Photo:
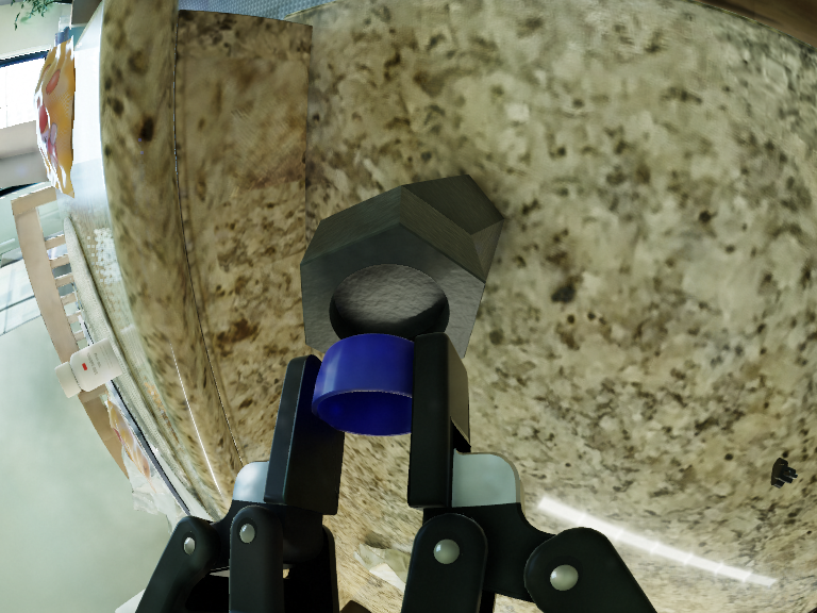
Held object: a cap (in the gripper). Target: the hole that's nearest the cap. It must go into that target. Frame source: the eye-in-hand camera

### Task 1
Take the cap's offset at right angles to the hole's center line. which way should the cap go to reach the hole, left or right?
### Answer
right

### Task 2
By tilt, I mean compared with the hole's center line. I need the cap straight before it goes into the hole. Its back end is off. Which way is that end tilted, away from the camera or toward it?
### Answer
Away from the camera.

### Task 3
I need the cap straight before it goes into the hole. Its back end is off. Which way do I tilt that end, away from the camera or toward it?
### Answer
Toward the camera.

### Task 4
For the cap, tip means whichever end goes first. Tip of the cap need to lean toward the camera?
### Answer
No
